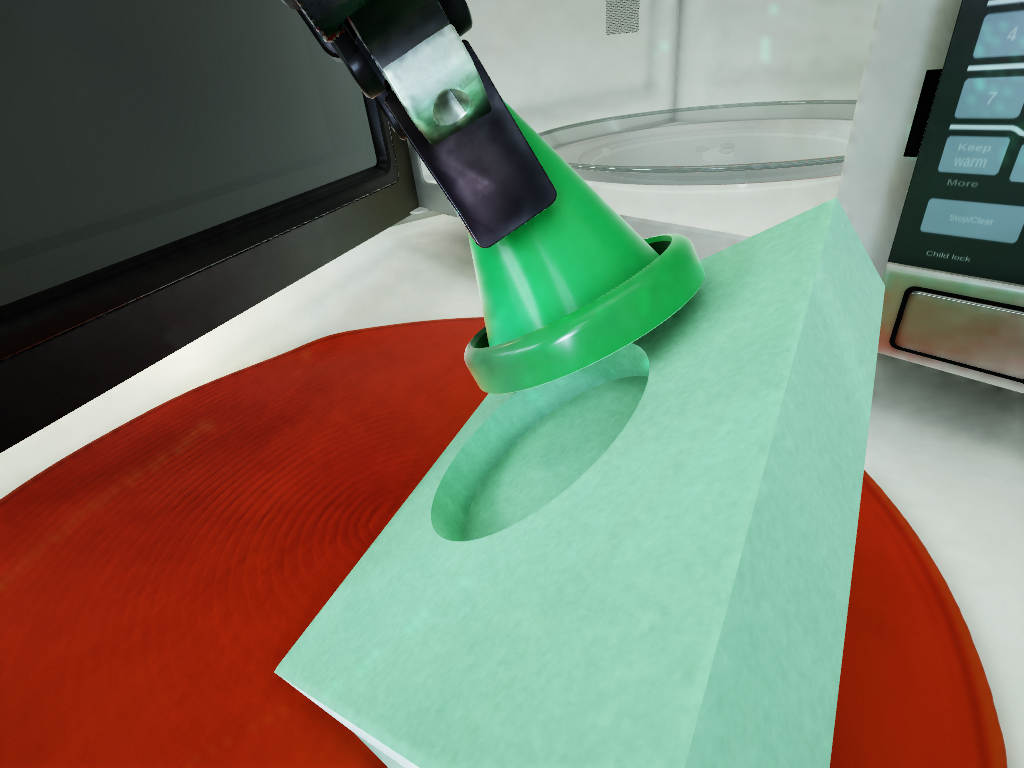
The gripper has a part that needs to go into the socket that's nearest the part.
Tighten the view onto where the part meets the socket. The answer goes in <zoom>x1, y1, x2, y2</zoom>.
<zoom>220, 50, 850, 680</zoom>
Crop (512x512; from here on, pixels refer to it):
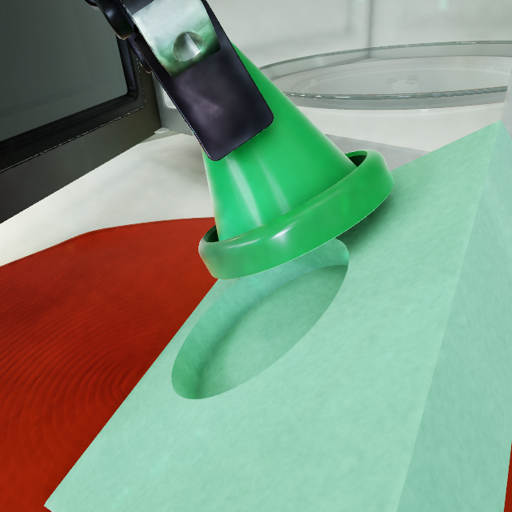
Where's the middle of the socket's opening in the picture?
x=253, y=309
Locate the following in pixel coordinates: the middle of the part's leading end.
x=296, y=225
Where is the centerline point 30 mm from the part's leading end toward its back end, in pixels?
x=256, y=148
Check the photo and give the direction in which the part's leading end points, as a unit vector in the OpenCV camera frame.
[0.48, 0.84, 0.26]
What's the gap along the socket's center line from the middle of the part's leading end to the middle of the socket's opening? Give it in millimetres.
9 mm
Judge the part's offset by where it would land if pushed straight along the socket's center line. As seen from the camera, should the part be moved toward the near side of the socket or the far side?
near
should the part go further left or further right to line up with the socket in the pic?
further left
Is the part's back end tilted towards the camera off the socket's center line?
No
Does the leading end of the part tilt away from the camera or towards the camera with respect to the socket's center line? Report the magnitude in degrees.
Towards, 2°
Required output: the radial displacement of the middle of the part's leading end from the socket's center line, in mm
33 mm
